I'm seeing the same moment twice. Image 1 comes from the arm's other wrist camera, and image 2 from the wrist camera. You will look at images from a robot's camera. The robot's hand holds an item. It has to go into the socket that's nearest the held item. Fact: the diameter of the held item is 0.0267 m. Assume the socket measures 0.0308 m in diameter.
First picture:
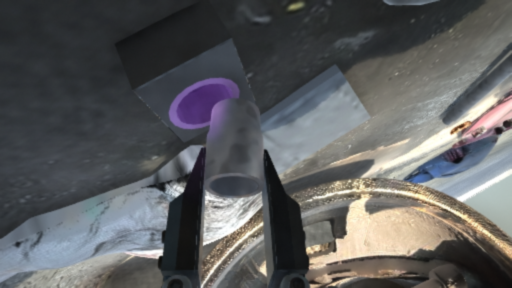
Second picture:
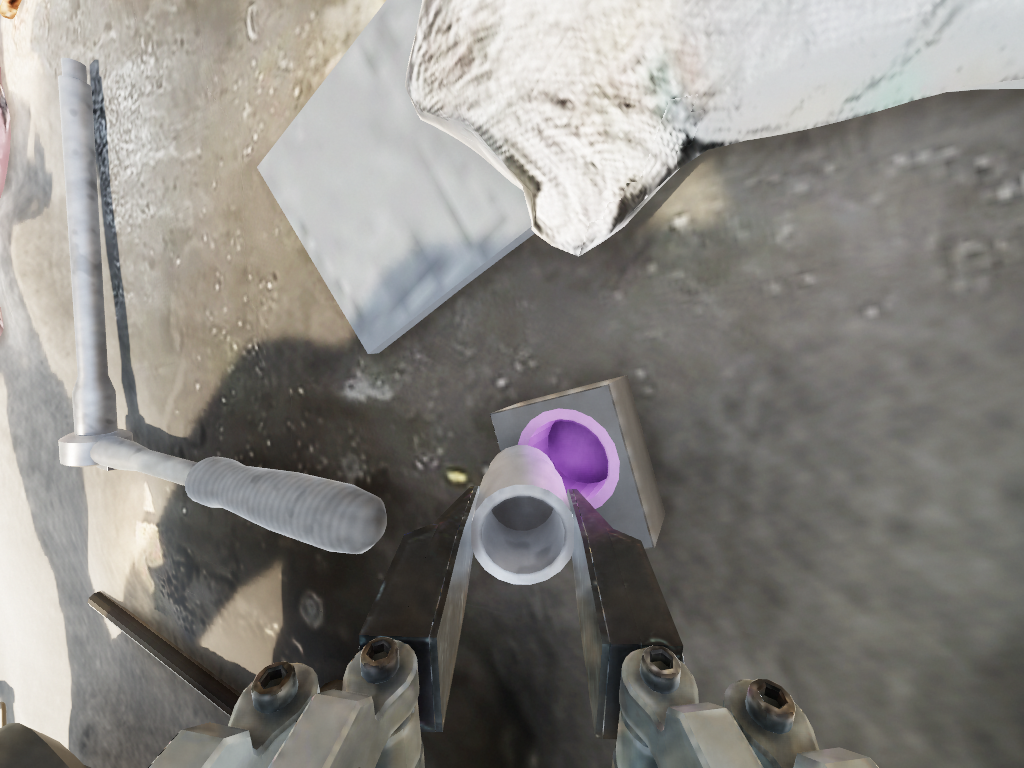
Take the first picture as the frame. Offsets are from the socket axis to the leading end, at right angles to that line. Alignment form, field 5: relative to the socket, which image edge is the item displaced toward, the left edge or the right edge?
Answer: Right edge
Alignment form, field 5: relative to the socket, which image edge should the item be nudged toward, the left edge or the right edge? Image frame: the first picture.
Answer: Left edge
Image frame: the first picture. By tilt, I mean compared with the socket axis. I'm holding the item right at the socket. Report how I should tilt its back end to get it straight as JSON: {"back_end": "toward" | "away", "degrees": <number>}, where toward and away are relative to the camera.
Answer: {"back_end": "away", "degrees": 8}
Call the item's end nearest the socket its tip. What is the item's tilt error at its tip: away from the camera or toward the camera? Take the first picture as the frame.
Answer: The tip is off by 8° away from the camera.
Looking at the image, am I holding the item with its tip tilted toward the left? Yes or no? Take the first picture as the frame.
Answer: No
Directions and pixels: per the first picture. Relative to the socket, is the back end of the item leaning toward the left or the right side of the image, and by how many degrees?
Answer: Toward the left side, 24 degrees
